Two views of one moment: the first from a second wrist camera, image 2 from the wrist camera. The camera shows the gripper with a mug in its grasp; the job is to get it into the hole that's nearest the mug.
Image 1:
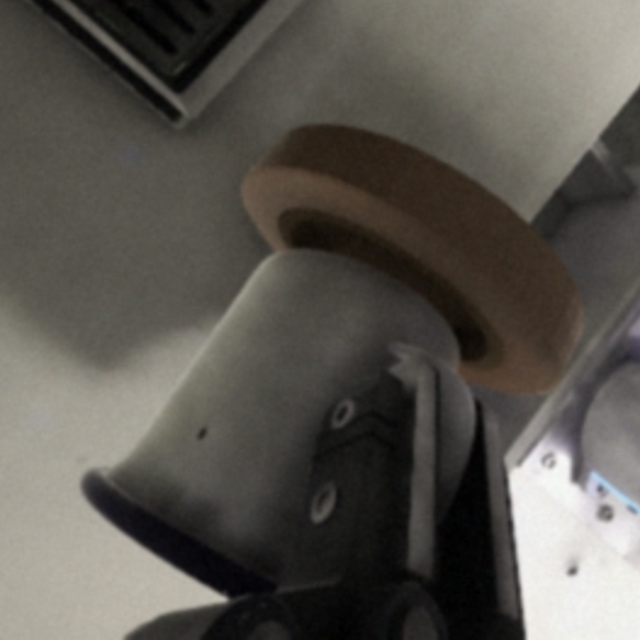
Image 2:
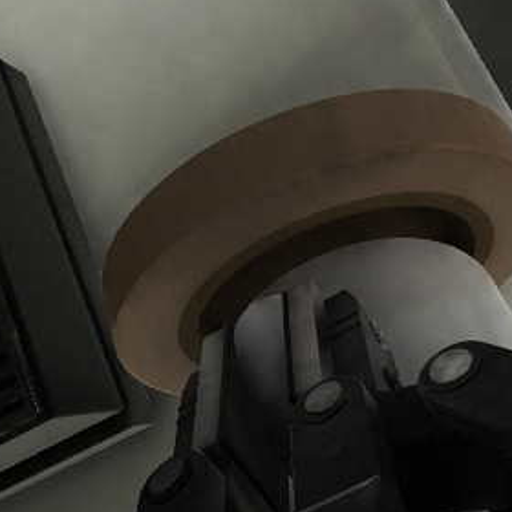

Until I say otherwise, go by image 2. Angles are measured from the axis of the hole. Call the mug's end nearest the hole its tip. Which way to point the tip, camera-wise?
Toward the camera.

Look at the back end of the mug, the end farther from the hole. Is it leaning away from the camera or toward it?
Toward it

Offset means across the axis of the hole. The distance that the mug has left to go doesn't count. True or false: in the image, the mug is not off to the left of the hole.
True

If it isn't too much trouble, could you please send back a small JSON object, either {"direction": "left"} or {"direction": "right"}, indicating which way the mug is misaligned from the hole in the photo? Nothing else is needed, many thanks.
{"direction": "right"}

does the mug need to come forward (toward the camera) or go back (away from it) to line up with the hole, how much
forward, 7.9 mm
